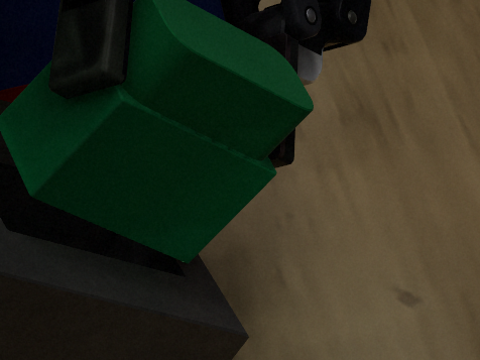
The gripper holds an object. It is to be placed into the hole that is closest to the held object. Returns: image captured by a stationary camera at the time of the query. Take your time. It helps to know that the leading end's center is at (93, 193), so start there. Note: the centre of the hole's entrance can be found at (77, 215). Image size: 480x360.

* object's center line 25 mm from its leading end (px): (152, 131)
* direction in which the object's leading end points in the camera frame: [-0.67, 0.67, 0.31]
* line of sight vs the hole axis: 66 deg
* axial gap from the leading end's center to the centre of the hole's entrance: 0.0094 m
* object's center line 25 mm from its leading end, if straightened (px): (142, 125)
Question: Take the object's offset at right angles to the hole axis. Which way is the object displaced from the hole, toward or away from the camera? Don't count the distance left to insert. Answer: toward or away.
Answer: toward
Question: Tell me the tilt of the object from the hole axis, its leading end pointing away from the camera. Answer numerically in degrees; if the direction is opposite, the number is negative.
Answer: -2
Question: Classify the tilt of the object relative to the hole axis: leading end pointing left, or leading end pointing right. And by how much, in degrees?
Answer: 7 deg left
